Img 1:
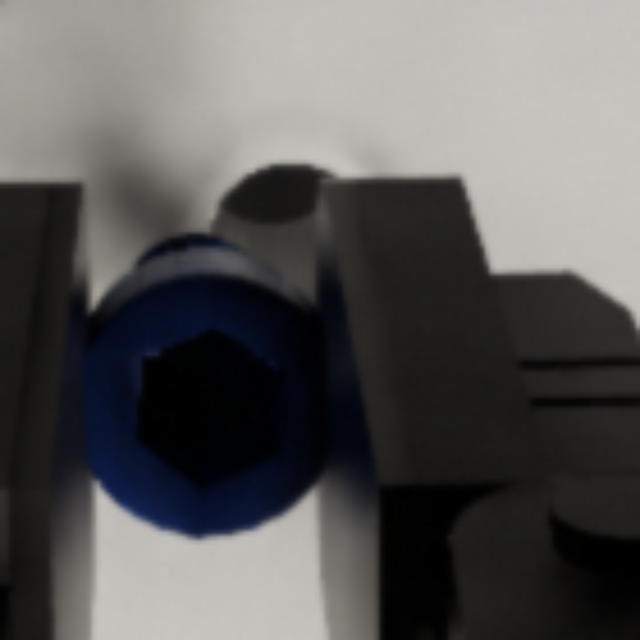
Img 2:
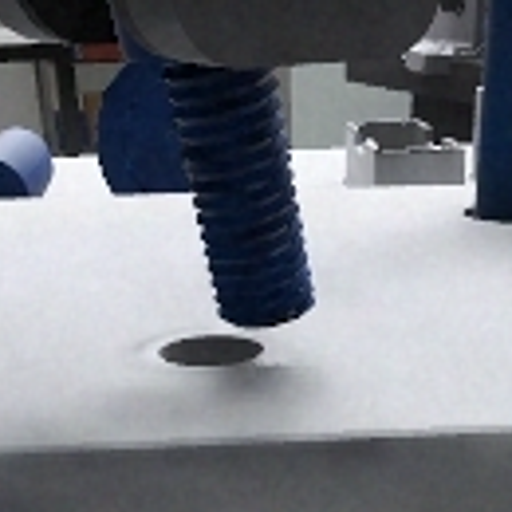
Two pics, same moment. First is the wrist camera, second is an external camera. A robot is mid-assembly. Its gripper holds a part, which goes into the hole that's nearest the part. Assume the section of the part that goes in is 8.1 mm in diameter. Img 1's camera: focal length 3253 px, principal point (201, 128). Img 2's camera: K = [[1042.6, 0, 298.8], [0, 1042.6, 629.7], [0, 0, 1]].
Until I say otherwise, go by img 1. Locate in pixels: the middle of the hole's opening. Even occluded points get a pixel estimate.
(289, 239)

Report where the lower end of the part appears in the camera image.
(194, 304)

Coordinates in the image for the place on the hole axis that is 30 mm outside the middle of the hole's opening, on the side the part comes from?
(336, 465)

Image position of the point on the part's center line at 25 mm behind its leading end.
(206, 394)

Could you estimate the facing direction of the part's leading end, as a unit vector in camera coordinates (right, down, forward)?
[-0.02, -0.12, 0.99]

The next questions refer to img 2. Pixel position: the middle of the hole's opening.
(210, 349)

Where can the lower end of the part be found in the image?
(267, 309)

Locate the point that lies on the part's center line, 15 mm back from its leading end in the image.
(227, 115)

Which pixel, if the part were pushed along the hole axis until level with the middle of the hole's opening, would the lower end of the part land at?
(268, 358)

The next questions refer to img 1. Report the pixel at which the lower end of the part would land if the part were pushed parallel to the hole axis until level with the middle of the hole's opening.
(191, 277)

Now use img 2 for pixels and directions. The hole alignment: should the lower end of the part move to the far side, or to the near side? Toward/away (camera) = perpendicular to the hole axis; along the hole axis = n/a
far side

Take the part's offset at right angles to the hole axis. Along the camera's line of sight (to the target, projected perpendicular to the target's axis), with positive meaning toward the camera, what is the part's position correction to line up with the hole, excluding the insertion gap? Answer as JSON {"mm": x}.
{"mm": -3.3}

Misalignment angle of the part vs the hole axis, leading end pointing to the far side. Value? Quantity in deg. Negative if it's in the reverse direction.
8
